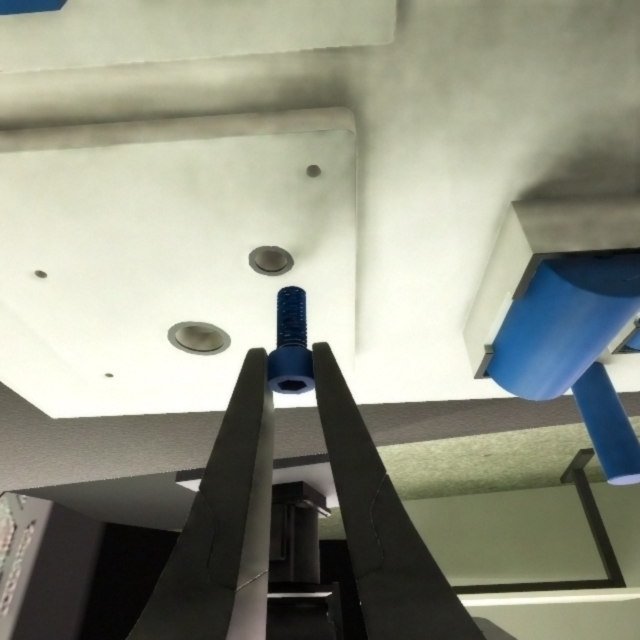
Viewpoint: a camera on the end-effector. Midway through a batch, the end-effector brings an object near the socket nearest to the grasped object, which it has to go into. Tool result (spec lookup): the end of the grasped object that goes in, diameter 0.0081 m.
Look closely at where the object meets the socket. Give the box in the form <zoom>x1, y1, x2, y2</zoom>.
<zoom>210, 220, 390, 400</zoom>
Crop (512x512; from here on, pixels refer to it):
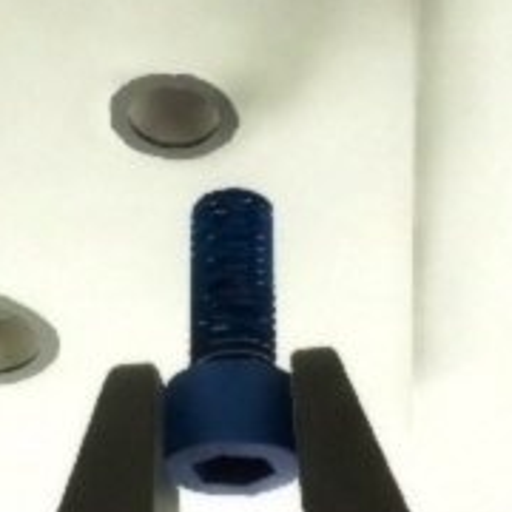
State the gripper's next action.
Swing the object's back end 4 degrees nearer to the camera, pivoting on its leading end. Shift the object 6.2 mm to the left and 3.3 mm nearer to the camera. Then guide it straight in.
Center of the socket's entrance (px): (173, 118)
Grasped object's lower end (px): (232, 208)
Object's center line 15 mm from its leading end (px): (232, 341)
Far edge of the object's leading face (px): (230, 231)
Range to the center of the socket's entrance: 12.7 cm
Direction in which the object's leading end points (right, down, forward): [-0.04, -0.85, 0.52]
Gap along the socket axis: 8.7 mm
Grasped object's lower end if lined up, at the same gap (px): (169, 184)
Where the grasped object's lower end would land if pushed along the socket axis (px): (233, 143)
